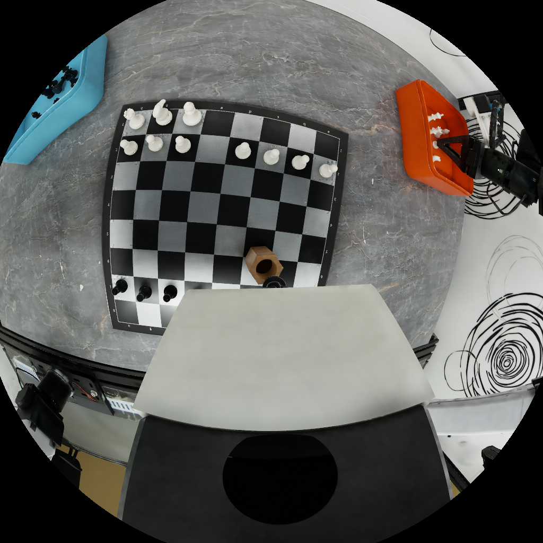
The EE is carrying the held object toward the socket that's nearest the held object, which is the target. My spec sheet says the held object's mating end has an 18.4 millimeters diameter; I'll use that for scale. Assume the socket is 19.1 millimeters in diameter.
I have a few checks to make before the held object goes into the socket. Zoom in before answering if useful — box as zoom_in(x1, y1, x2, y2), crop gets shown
zoom_in(230, 220, 330, 320)
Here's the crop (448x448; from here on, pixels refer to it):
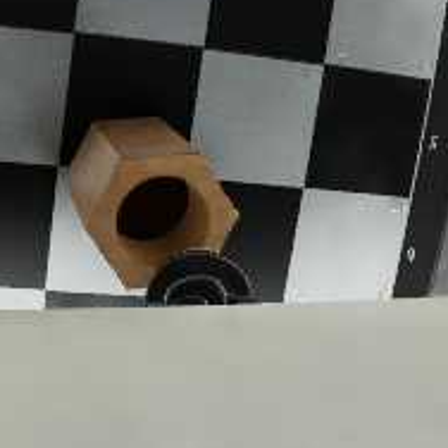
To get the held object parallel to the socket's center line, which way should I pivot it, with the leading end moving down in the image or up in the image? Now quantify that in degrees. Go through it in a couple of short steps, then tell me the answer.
Leading end at [198, 293]
10 mm back along its center line: [199, 319]
If it were straight, that would be at [212, 314]
The difference has a component of 4.8 px down in the image
At about 5.64 px/mm, that's 4.8 / 5.64 = 0.9 mm
Its back end leans asin(0.9 / 10) = 5° that way, so its leading end points up in the image
Final answer: 5° down
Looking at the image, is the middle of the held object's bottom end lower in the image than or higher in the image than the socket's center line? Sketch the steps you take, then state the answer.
Leading end at [198, 293], socket at [163, 222]
Gap along the axis ≈ 25.6 mm
Pushed straight in, it lands at [168, 248]
Its miss has a component of 26.5 px down in the image
Scale that way ≈ 4.8 px/mm
Offset = 26.5 / 4.8 = 5.5 mm
Final answer: lower
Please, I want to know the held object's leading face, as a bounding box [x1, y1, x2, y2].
[147, 245, 249, 338]
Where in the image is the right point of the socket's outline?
[210, 219]
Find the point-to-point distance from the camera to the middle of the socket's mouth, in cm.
17.9 cm
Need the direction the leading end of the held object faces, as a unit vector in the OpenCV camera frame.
[-0.01, -0.37, 0.93]
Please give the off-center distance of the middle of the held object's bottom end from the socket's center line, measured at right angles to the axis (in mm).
5.6
